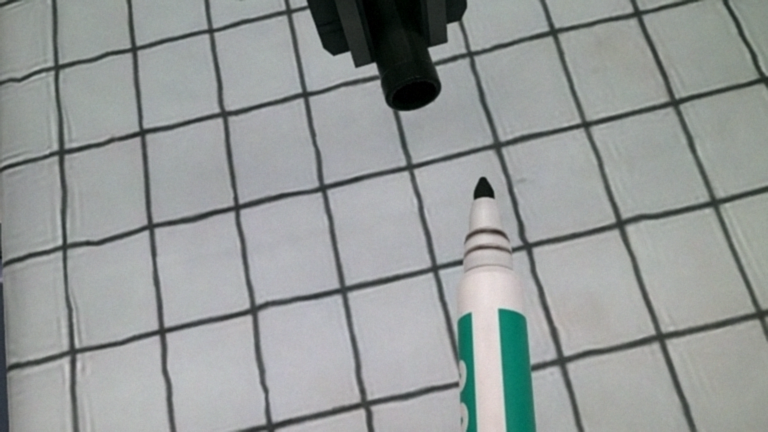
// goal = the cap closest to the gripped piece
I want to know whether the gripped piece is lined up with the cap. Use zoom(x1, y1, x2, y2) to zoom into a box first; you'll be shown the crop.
zoom(310, 0, 660, 350)
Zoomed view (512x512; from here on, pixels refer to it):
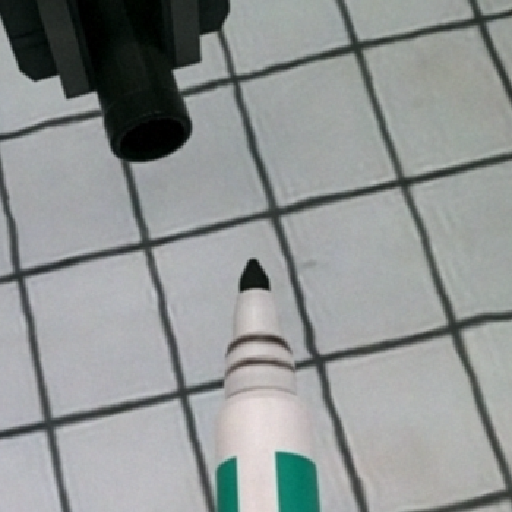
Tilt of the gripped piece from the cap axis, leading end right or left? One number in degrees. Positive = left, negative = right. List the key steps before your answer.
Leading end at (252, 260)
30 mm back along its center line: (262, 412)
If it were straight, that would be at (304, 414)
The difference has a component of 40.0 px left
At about 6.08 px/mm, that's 40.0 / 6.08 = 6.6 mm
Its rear end leans asin(6.6 / 30) = 13° that way, so its leading end points right
Answer: -13
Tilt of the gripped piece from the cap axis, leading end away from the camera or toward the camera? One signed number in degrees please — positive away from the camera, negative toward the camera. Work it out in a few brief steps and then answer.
If it were straight, the gripped piece would be seen about 64° from end-on
It's seen about 56° from end-on
Its rear end leans 64 - 56 = 8° toward the camera, so its leading end points away from the camera
Answer: +8
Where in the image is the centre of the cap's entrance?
(152, 139)
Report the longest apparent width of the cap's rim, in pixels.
68 px
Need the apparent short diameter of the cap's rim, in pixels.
36 px
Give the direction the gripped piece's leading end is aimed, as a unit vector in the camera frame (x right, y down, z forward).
[0.01, -0.85, 0.52]
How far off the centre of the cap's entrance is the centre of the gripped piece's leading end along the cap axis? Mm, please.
30.9 mm
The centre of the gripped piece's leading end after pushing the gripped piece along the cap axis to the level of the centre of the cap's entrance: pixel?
(205, 119)
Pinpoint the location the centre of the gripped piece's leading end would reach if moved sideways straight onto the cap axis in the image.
(196, 280)
